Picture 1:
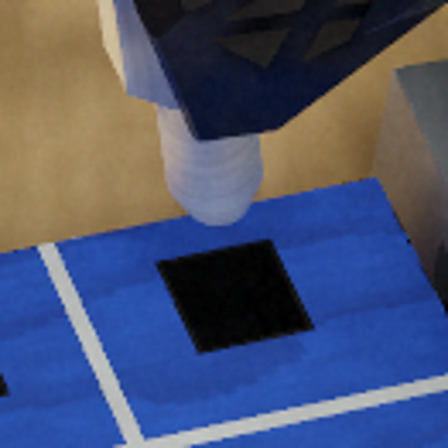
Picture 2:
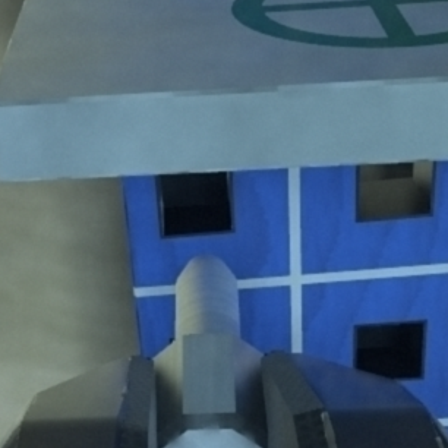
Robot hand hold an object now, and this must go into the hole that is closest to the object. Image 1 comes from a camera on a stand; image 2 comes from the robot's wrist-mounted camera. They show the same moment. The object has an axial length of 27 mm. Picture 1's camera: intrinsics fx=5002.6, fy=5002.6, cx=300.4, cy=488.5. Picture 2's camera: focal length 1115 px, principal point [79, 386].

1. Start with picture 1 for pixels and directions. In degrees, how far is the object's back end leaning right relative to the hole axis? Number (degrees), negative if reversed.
-11
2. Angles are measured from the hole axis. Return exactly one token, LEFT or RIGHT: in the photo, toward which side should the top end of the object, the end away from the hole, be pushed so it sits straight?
RIGHT
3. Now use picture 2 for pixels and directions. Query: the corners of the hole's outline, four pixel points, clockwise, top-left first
[157, 172], [228, 165], [232, 230], [163, 236]
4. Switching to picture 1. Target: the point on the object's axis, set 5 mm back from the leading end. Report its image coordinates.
[212, 155]
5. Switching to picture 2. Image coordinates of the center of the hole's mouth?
[195, 201]
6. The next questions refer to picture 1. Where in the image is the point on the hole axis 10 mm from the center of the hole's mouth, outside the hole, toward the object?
[252, 197]
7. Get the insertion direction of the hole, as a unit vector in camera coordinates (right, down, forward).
[-0.13, 0.63, 0.77]
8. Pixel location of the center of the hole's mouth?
[234, 295]
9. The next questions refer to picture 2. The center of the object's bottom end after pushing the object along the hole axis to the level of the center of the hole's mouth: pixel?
[202, 223]
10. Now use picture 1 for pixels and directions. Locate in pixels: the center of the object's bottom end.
[218, 204]
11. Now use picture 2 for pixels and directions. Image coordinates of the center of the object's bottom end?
[206, 268]
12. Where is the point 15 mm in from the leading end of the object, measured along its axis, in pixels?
[208, 368]
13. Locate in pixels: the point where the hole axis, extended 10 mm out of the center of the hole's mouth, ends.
[197, 241]
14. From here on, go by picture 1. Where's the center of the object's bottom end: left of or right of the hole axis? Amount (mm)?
2.1 mm left
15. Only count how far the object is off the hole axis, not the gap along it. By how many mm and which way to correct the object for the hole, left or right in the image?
2.1 mm right
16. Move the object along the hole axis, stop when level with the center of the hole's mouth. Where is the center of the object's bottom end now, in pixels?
[199, 310]
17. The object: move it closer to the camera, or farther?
Farther
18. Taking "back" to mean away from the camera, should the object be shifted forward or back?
back
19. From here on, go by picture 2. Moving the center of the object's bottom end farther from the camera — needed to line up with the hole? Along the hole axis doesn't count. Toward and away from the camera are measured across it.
no
